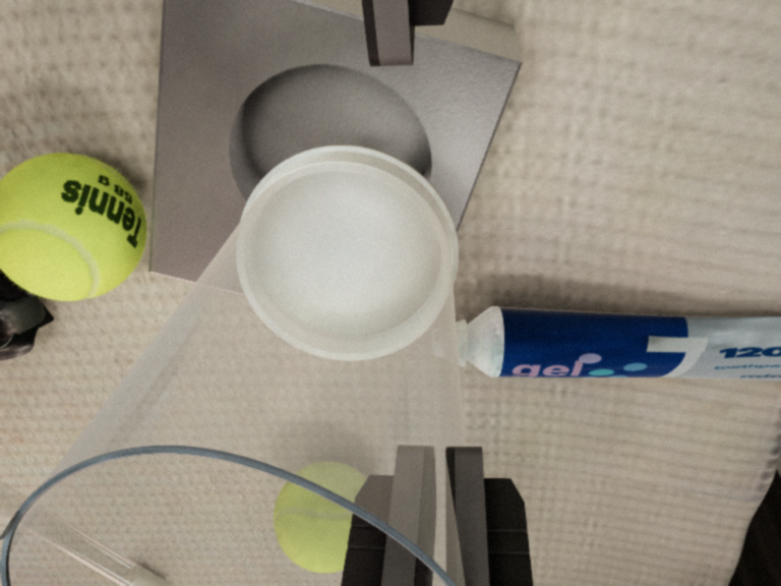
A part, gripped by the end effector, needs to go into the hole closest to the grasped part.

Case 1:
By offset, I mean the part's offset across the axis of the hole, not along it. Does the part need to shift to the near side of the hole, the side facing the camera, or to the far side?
near

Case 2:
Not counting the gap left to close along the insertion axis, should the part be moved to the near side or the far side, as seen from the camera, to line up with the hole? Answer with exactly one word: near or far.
near

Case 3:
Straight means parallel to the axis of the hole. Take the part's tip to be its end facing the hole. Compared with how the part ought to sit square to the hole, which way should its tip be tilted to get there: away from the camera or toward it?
Toward it

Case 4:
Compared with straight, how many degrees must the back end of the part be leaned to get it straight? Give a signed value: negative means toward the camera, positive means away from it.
+11°

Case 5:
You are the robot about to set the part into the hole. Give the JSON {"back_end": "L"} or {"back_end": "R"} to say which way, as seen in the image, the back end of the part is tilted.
{"back_end": "L"}

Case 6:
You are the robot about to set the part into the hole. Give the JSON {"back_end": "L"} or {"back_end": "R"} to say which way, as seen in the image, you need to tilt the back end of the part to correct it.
{"back_end": "R"}

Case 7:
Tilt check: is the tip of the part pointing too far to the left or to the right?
right

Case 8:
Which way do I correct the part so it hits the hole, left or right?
left

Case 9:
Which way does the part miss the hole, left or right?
right

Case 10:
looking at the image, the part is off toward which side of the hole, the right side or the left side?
the right side
